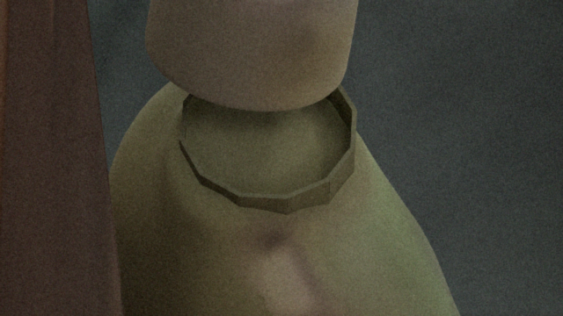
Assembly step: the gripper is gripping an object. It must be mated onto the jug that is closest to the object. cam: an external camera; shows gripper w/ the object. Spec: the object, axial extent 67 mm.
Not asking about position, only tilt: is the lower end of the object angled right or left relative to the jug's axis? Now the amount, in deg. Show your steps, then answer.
Lower end at (245, 53)
10 mm back along its center line: (250, 24)
If it were straight, that would be at (244, 32)
The difference has a component of 6.1 px right
At about 3.57 px/mm, that's 6.1 / 3.57 = 1.7 mm
Its tail end leans asin(1.7 / 10) = 10° that way, so its lower end points left
Final answer: left, 10°
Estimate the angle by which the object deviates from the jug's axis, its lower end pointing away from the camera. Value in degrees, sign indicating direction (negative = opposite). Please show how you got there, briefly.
If it were straight, the object would be seen about 37° from end-on
It's seen about 57° from end-on
Its tail end leans 57 - 37 = 20° away from the camera, so its lower end points toward the camera
Final answer: -20
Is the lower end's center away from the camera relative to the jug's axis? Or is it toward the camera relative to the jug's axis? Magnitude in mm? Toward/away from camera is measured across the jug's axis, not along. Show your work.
Lower end at (245, 53), jug at (268, 124)
Gap along the axis ≈ 14.5 mm
Pushed straight on, it lands at (245, 83)
Its miss has a component of 40.7 px away from the camera
Scale that way ≈ 2.84 px/mm
Offset = 40.7 / 2.84 = 14.3 mm
Final answer: away, 14.3 mm
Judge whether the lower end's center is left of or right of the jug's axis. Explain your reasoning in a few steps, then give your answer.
Lower end at (245, 53), jug at (268, 124)
Gap along the axis ≈ 14.5 mm
Pushed straight on, it lands at (245, 83)
Its miss has a component of 22.2 px left
Scale that way ≈ 3.48 px/mm
Offset = 22.2 / 3.48 = 6.4 mm
Final answer: left
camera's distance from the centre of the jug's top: 60.0 cm
